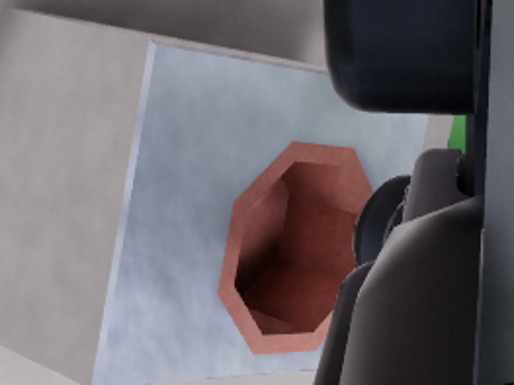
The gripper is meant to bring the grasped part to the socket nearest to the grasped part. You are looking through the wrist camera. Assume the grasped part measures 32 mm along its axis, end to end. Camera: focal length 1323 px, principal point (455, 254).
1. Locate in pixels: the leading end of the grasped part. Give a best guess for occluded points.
(387, 230)
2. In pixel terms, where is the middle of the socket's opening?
(304, 249)
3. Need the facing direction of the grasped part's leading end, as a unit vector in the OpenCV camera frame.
[-0.73, -0.23, 0.64]
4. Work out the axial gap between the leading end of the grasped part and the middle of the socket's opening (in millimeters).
10.8 mm
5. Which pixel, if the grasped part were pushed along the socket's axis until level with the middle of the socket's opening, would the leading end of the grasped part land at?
(332, 213)
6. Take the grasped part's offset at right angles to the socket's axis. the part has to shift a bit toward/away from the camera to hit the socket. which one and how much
toward, 3.4 mm
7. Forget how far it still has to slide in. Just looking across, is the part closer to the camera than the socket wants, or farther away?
farther away
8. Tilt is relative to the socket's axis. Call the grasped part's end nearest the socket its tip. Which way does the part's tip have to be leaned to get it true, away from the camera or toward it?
Toward
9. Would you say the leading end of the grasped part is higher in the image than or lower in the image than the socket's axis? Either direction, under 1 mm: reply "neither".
higher
